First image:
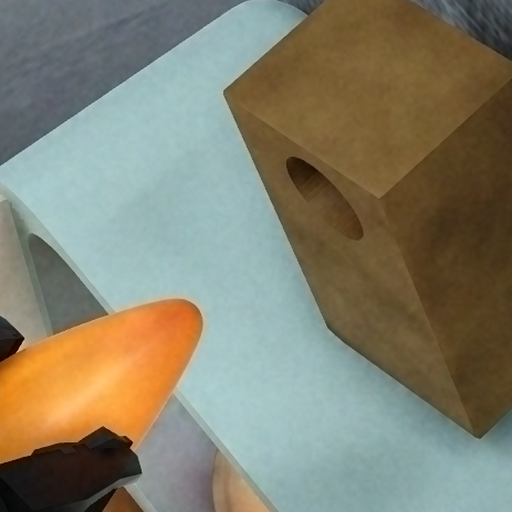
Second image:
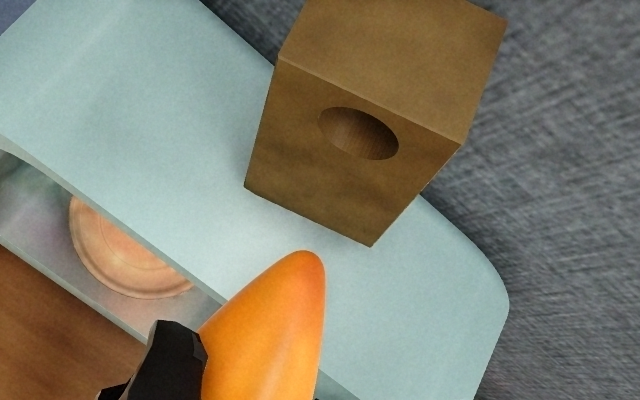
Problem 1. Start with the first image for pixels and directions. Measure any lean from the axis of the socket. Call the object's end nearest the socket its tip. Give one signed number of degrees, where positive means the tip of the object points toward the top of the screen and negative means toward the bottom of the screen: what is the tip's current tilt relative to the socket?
-3
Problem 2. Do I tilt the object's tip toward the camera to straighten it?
No.
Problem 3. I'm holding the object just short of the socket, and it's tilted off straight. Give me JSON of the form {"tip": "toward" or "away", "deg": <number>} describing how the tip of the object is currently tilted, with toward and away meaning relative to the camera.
{"tip": "toward", "deg": 3}
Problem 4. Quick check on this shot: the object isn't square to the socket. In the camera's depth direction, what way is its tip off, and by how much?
Toward the camera, 3°
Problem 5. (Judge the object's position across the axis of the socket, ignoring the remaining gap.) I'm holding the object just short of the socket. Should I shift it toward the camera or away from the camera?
I should shift it away from the camera.
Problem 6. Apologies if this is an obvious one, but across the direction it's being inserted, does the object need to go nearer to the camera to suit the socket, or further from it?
further
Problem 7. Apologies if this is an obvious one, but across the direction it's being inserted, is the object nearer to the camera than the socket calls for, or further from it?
nearer
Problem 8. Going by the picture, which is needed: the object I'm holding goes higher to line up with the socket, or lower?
lower
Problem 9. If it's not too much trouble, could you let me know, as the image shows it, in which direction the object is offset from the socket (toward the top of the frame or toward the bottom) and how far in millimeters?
Toward the top of the frame, 0.9 mm
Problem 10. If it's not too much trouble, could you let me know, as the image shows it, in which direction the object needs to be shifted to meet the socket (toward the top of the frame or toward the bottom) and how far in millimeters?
Toward the bottom of the frame, 0.9 mm
